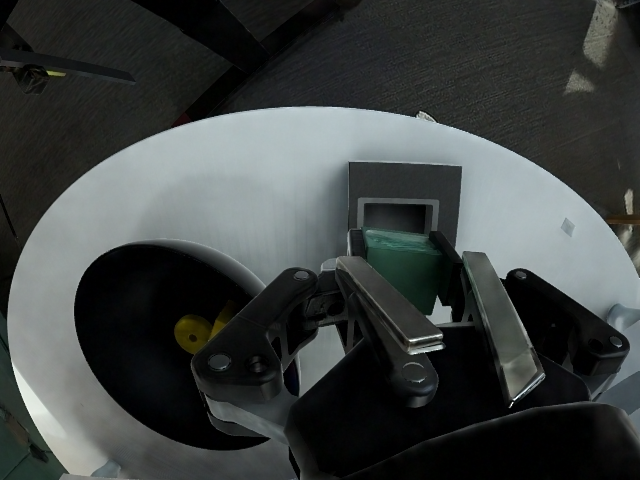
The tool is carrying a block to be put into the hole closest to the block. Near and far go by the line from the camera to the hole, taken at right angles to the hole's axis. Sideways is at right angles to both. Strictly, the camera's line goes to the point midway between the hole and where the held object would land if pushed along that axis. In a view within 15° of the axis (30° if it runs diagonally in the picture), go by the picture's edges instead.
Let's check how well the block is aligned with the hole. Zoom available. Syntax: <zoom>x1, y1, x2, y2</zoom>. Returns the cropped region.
<zoom>310, 160, 480, 330</zoom>
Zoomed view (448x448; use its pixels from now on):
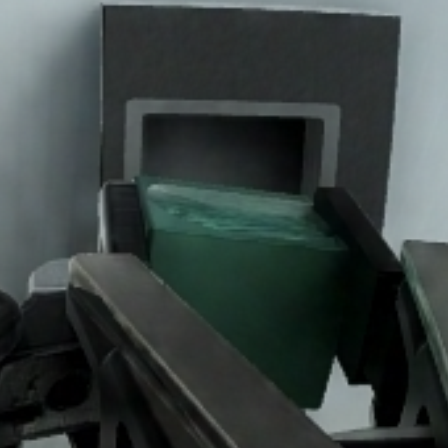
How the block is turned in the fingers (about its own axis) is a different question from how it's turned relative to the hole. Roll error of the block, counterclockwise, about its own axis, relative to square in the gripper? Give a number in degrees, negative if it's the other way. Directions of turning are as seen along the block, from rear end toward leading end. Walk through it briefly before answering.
Across its leading end, its midline runs from (122, 246) to (293, 265)
Square in the fingers, that would run from (121, 254) to (295, 257)
So it's rolled about 6° clockwise
Answer: -6
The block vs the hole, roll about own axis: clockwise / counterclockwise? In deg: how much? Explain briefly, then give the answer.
Across its leading end, its midline runs from (122, 246) to (293, 265)
Matched to the hole, that would run from (121, 255) to (295, 256)
So it's rolled about 7° clockwise
Answer: clockwise, 7 degrees
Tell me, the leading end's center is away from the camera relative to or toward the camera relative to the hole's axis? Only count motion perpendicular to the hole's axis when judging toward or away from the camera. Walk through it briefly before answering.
Leading end at (209, 256), hole at (231, 192)
Gap along the axis ≈ 24.0 mm
Pushed straight in, it lands at (197, 221)
Its miss has a component of 11.9 px away from the camera
Scale that way ≈ 4.07 px/mm
Offset = 11.9 / 4.07 = 2.9 mm
Answer: away
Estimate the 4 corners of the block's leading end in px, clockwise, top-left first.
(133, 173), (308, 195), (279, 332), (111, 314)
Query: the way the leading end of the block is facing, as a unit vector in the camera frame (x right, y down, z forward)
[0.04, -0.28, 0.96]
